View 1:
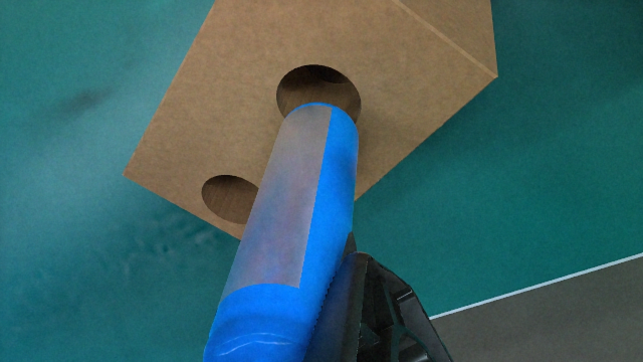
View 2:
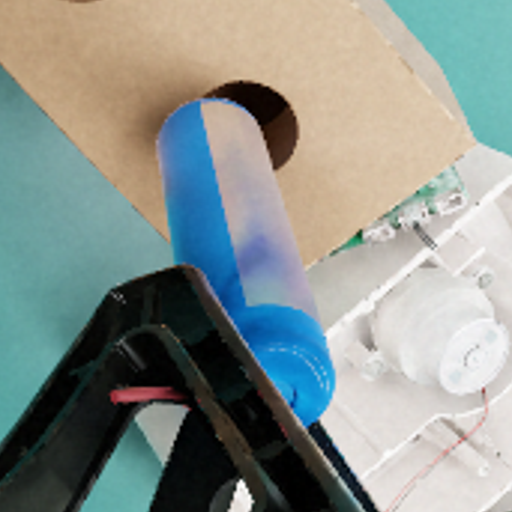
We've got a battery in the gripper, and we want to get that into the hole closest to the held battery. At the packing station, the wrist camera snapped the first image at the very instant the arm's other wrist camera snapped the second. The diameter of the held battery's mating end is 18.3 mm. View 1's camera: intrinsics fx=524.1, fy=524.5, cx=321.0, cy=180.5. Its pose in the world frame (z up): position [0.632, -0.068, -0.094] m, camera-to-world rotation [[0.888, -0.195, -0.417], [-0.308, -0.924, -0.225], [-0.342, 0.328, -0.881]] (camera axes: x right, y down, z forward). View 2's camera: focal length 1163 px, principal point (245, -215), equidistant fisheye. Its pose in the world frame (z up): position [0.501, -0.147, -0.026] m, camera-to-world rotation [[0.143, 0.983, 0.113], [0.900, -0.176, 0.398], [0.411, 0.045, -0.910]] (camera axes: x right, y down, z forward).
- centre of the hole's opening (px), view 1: (318, 102)
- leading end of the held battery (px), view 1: (319, 136)
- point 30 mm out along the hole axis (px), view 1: (288, 193)
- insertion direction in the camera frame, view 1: [0.18, -0.68, 0.71]
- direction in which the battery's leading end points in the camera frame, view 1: [0.10, -0.55, 0.83]
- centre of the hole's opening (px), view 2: (242, 132)
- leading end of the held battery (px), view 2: (208, 140)
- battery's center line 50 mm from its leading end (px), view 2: (251, 323)
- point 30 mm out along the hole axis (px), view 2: (243, 208)
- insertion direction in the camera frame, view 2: [0.00, -0.11, 0.99]
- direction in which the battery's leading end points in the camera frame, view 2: [-0.14, -0.24, 0.96]
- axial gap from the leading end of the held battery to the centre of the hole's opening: 4.9 mm
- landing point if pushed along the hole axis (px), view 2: (209, 129)
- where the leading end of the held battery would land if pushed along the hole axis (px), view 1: (323, 123)

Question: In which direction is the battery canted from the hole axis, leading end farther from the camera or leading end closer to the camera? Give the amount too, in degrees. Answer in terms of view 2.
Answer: closer, 7.4°

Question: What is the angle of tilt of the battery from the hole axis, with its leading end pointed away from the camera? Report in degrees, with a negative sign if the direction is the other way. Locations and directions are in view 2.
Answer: -7.4

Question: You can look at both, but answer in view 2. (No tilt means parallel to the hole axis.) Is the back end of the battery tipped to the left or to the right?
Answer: right

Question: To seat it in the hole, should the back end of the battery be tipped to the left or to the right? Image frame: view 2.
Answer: left

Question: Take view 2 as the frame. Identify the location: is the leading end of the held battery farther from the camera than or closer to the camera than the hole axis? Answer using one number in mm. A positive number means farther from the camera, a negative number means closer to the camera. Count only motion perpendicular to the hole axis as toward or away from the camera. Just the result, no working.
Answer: -0.4
